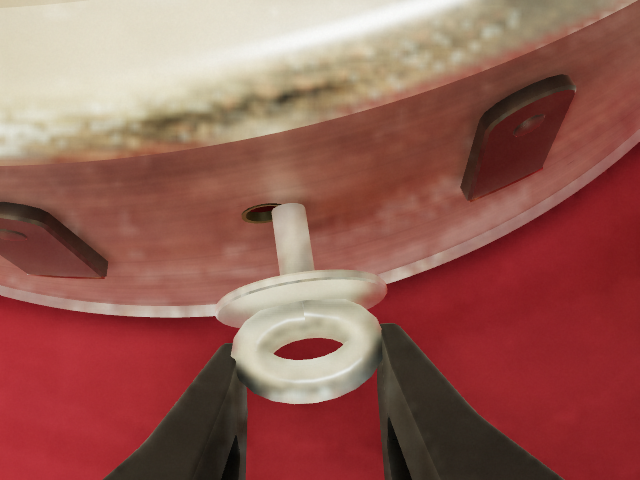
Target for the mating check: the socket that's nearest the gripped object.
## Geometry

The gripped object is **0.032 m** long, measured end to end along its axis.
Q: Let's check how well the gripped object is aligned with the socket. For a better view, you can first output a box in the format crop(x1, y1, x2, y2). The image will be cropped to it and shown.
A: crop(130, 130, 400, 400)
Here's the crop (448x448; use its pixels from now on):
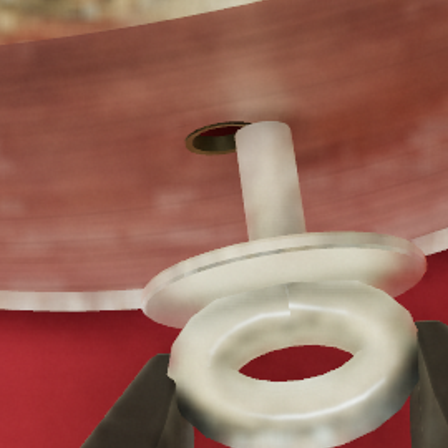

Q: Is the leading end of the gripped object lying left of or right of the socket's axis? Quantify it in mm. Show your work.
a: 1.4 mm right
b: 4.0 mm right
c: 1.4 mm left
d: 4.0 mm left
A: Leading end at x=262, y=132, socket at x=223, y=140
Gap along the axis ≈ 1.3 mm
Pushed straight in, it lands at x=260, y=120
Its miss has a component of 39.8 px right
Scale that way ≈ 9.87 px/mm
Offset = 39.8 / 9.87 = 4.0 mm
=> b

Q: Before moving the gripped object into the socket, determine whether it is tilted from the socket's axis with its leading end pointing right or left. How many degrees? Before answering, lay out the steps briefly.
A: Leading end at x=262, y=132
30 mm back along its center line: x=306, y=434
If it were straight, that would be at x=312, y=433
The difference has a component of 6.3 px left
At about 11.0 px/mm, that's 6.3 / 11.0 = 0.6 mm
Its tail end leans asin(0.6 / 30) = 1° that way, so its leading end points right
=> 1° right

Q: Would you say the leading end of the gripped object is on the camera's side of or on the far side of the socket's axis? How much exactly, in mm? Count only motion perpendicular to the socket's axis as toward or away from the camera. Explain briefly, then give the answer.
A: Leading end at x=262, y=132, socket at x=223, y=140
Gap along the axis ≈ 1.3 mm
Pushed straight in, it lands at x=260, y=120
Its miss has a component of 14.4 px towards the camera
Scale that way ≈ 3.78 px/mm
Offset = 14.4 / 3.78 = 3.8 mm
=> 3.8 mm to the camera's side
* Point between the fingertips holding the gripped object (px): x=299, y=385
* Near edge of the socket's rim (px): x=221, y=128
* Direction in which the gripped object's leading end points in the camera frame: [-0.15, -0.93, 0.34]
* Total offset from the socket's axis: 5.5 mm
